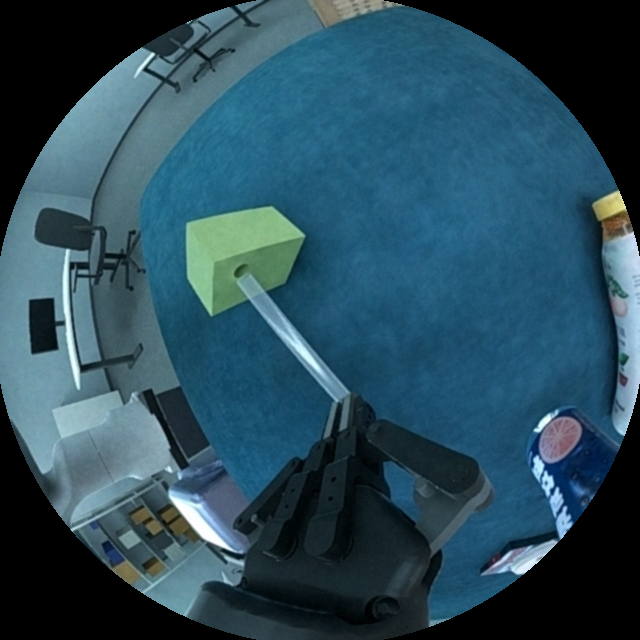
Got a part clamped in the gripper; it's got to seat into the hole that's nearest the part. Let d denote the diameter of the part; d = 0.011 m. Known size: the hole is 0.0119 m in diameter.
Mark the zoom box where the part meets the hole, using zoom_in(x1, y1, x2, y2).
zoom_in(210, 240, 310, 340)
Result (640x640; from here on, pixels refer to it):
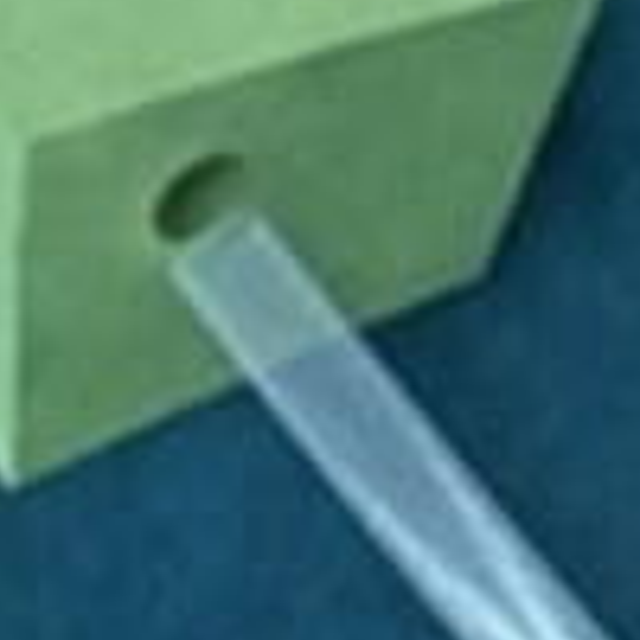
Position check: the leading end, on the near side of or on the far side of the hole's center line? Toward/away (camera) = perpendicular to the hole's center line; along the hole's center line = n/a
far side
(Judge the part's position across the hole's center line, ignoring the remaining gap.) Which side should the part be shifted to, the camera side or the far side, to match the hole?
The camera side, 3.3 mm.
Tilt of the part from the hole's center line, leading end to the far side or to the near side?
near side
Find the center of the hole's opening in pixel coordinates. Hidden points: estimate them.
[202, 197]
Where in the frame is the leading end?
[214, 243]
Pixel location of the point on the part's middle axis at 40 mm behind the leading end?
[454, 543]
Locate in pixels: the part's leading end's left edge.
[172, 277]
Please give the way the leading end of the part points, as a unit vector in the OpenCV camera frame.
[-0.64, -0.77, -0.03]
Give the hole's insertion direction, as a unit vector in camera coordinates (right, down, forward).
[-0.66, -0.72, 0.20]
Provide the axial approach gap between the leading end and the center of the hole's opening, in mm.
3.1 mm
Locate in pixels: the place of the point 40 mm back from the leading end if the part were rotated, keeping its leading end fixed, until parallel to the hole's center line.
[448, 525]
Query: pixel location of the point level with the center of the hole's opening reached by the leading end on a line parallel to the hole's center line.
[198, 223]
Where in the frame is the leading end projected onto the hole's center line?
[218, 217]
